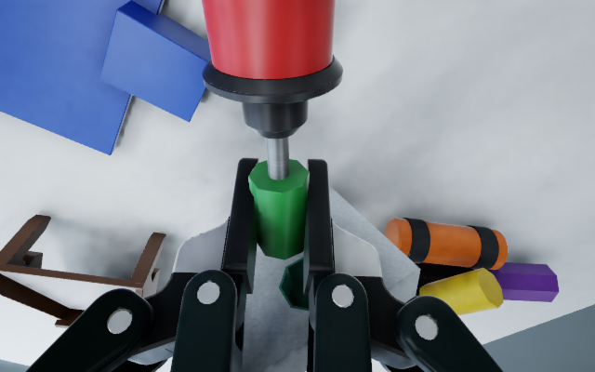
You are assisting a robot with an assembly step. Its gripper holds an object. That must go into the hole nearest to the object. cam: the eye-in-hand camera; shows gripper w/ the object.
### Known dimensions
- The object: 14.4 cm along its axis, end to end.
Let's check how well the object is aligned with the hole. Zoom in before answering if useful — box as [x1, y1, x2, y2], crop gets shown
[120, 80, 390, 350]
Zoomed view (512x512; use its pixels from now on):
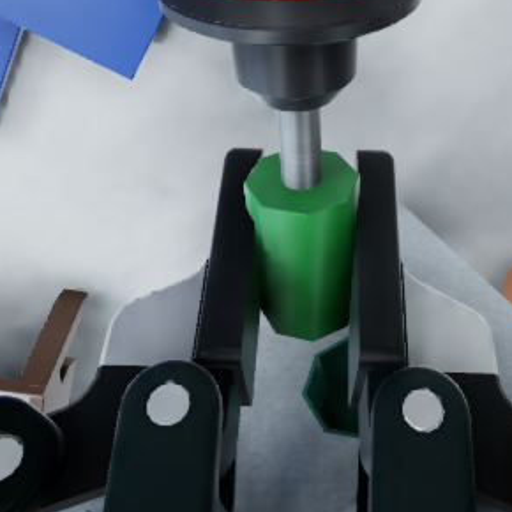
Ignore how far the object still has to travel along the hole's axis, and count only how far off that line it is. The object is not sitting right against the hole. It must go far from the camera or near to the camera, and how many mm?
Near to the camera, by 7 mm.
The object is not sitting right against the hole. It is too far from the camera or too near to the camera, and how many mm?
Too far from the camera, by 7 mm.
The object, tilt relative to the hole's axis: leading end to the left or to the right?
left
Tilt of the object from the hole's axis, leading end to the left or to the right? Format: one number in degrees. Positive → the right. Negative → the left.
-8
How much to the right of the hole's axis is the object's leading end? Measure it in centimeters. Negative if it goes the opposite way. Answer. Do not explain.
-0.6
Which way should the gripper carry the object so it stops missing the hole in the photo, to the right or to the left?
It should carry it to the right.
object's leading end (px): (308, 303)
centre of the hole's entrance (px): (363, 382)
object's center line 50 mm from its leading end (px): (294, 36)
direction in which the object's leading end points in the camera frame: [0.01, 0.78, 0.63]
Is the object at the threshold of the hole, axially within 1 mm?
no
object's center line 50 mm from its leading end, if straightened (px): (240, 45)
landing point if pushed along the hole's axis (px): (323, 360)
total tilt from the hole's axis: 8 degrees
